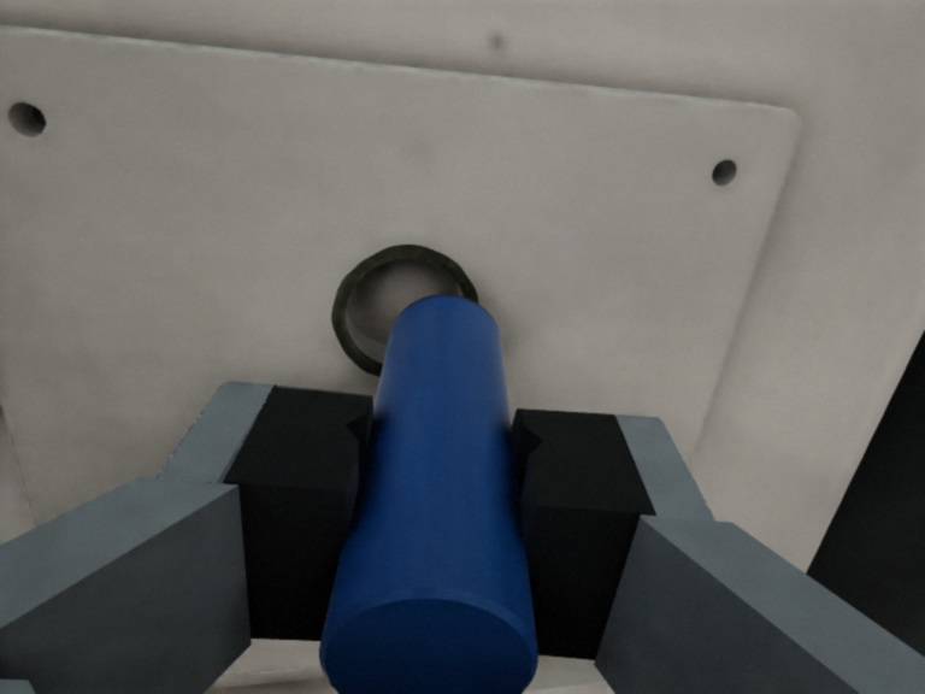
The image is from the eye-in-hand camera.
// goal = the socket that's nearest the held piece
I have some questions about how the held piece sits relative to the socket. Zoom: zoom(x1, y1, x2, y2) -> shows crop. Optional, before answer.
zoom(190, 160, 720, 690)
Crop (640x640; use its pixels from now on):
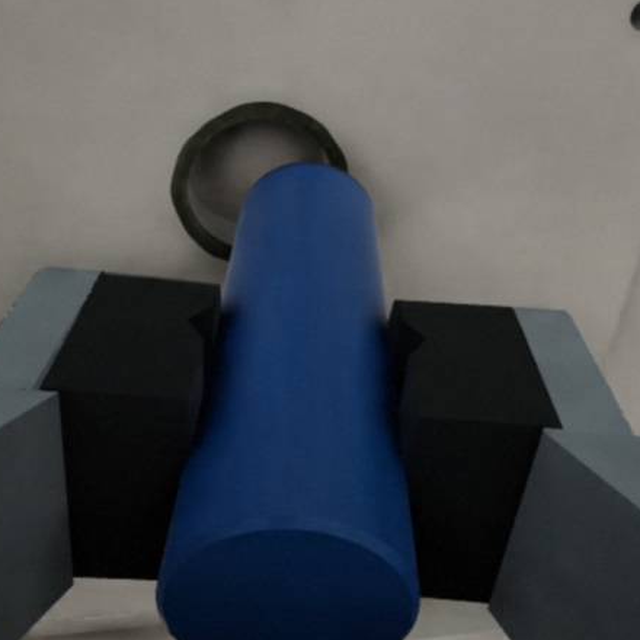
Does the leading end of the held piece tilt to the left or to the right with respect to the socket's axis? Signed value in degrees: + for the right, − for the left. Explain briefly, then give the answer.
Leading end at [308, 221]
30 mm back along its center line: [298, 395]
If it were straight, that would be at [363, 385]
The difference has a component of 65.1 px to the left
At about 12.12 px/mm, that's 65.1 / 12.12 = 5.4 mm
Its rear end leans asin(5.4 / 30) = 10° that way, so its leading end points to the right
Final answer: +10
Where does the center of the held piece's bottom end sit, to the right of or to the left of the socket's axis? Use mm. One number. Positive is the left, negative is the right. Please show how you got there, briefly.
Leading end at [308, 221], socket at [261, 188]
Gap along the axis ≈ 5.2 mm
Pushed straight in, it lands at [301, 202]
Its miss has a component of 34.6 px to the right
Scale that way ≈ 8.11 px/mm
Offset = 34.6 / 8.11 = 4.3 mm
Final answer: -4.3
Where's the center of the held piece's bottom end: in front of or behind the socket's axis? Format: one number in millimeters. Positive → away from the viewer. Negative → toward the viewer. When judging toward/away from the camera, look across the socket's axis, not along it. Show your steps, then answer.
Leading end at [308, 221], socket at [261, 188]
Gap along the axis ≈ 5.2 mm
Pushed straight in, it lands at [301, 202]
Its miss has a component of 24.8 px away from the viewer
Scale that way ≈ 7.3 px/mm
Offset = 24.8 / 7.3 = 3.4 mm
Final answer: +3.4
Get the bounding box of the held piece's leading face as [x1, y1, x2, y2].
[240, 159, 375, 278]
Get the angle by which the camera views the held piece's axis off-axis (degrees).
29
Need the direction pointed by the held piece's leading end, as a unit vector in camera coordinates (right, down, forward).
[0.00, -0.48, 0.88]
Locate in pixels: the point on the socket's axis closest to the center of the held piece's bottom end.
[265, 207]
